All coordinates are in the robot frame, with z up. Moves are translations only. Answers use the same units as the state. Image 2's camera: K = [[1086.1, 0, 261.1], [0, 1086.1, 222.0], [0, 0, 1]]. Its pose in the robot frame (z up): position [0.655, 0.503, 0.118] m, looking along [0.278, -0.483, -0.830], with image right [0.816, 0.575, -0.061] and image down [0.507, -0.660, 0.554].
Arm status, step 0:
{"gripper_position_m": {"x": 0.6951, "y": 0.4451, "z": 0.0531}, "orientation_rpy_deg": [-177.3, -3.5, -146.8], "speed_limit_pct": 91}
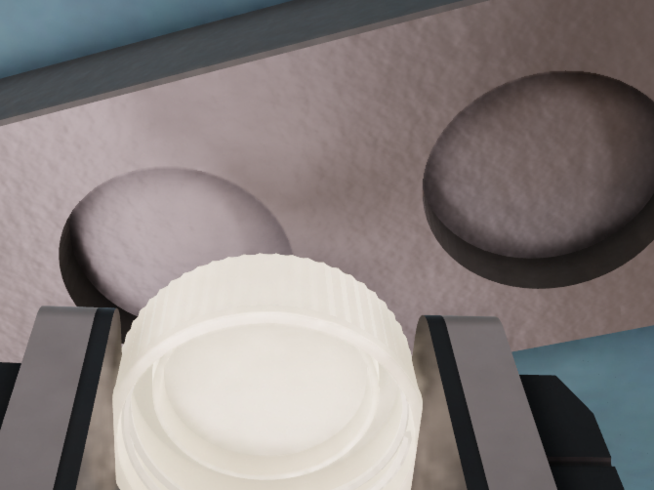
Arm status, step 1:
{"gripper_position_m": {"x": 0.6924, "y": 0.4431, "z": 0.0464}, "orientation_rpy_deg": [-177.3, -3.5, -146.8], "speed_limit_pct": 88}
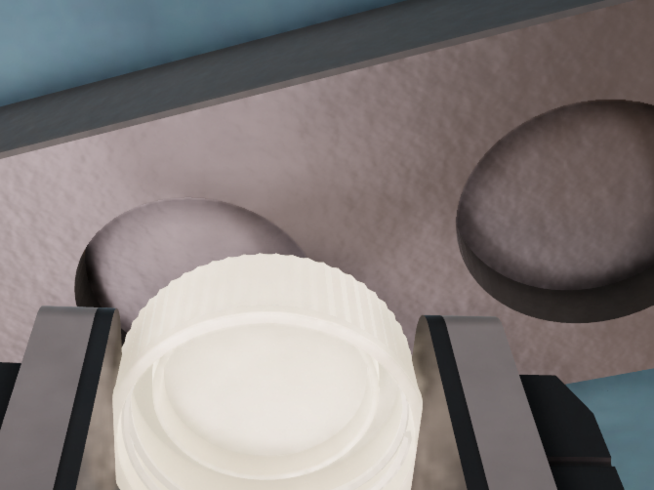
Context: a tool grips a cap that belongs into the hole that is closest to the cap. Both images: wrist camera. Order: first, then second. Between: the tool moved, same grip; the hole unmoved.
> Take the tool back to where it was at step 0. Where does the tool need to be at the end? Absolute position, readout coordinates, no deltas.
{"x": 0.6951, "y": 0.4451, "z": 0.0531}
